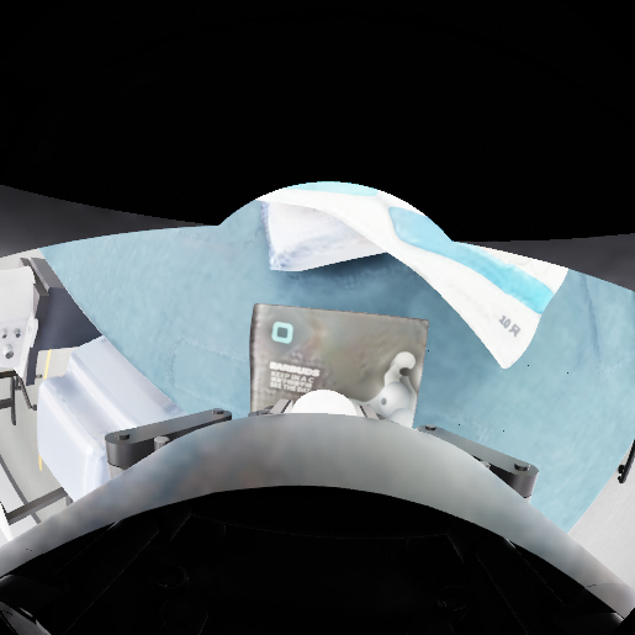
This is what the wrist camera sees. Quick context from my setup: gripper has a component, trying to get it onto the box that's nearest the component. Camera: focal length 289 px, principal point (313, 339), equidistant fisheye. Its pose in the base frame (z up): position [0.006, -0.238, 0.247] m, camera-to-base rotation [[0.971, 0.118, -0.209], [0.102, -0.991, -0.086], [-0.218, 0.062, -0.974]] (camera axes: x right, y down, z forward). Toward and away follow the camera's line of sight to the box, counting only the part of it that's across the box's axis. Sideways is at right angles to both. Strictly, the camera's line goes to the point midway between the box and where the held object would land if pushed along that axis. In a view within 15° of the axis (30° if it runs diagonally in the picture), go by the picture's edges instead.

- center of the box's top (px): (328, 392)
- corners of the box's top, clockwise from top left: (252, 301), (430, 319), (401, 477), (243, 447)
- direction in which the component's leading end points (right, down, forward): [0.07, -0.24, 0.97]
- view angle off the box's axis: 17°
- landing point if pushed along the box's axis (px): (326, 414)
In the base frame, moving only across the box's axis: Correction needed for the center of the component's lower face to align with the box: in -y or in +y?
+y
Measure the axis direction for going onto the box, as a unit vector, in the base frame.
[0.00, 0.00, -1.00]
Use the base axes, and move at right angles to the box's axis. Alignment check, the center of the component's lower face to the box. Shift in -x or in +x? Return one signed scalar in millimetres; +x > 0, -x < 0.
-0.7
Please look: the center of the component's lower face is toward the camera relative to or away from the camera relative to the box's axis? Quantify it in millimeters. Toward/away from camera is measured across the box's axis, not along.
away, 12.8 mm
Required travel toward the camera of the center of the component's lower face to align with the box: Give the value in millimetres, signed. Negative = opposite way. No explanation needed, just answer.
12.8
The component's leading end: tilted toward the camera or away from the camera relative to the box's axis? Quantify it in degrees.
toward, 5°
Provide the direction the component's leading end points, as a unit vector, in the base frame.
[-0.17, 0.17, -0.97]
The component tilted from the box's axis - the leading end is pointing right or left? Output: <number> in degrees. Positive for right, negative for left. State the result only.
-13
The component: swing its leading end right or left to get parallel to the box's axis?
right
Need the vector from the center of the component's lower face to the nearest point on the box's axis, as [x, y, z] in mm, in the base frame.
[-0.7, 14.2, 0.0]
